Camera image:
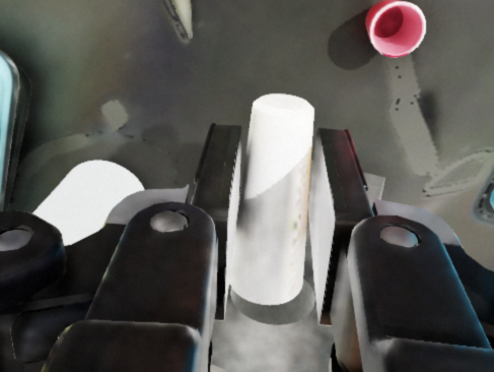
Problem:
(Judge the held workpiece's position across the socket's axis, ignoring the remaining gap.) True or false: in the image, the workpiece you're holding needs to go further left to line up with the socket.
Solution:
False
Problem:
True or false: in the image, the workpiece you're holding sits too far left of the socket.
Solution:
True
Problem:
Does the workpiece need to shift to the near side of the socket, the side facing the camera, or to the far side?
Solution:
far
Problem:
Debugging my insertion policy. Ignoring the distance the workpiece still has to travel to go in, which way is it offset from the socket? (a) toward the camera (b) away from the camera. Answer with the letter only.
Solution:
a
